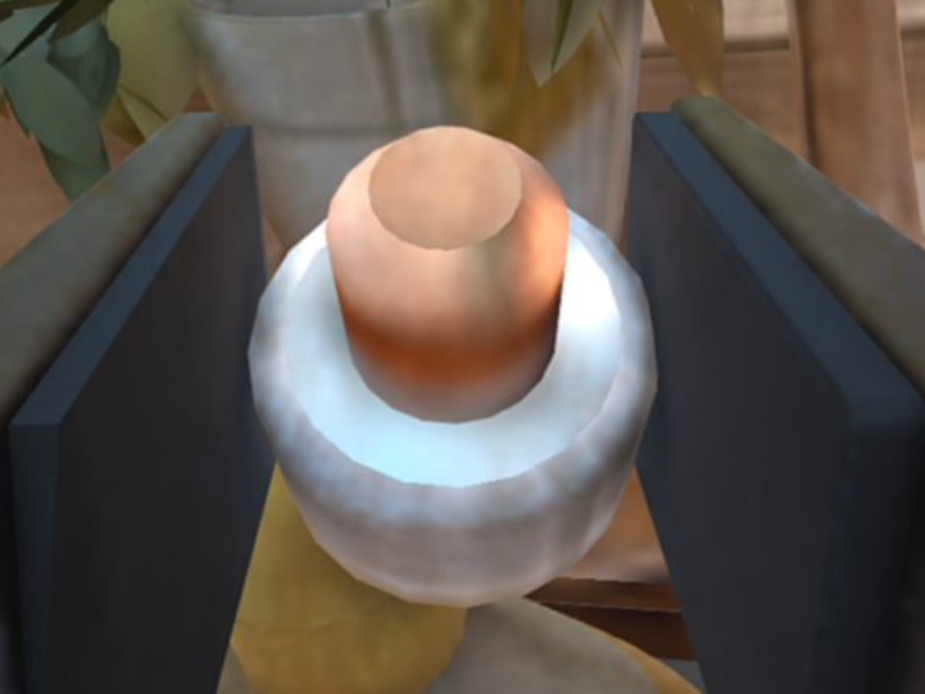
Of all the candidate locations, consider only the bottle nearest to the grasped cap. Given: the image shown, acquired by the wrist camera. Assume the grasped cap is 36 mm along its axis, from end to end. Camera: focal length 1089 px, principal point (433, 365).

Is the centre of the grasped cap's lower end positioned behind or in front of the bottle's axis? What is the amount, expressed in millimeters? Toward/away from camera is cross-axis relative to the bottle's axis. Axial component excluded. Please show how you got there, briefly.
Lower end at (456, 436), bottle at (318, 525)
Gap along the axis ≈ 11.6 mm
Pushed straight on, it lands at (476, 524)
Its miss has a component of 43.7 px toward the viewer
Scale that way ≈ 7.43 px/mm
Offset = 43.7 / 7.43 = 5.9 mm
So: 5.9 mm in front

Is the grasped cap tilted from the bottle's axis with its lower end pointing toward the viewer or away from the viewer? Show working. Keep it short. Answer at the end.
If it were straight, the grasped cap would be seen about 48° from end-on
It's seen about 25° from end-on
Its rear end leans 48 - 25 = 23° toward the viewer, so its lower end points away from the viewer
So: away

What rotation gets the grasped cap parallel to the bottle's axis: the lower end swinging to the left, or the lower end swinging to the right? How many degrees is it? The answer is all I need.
2° right
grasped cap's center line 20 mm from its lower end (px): (451, 322)
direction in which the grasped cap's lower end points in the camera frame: [0.04, 0.47, 0.88]
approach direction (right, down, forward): [0.17, 0.76, 0.62]
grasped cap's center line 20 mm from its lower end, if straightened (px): (415, 250)
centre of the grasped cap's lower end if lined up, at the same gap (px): (288, 441)
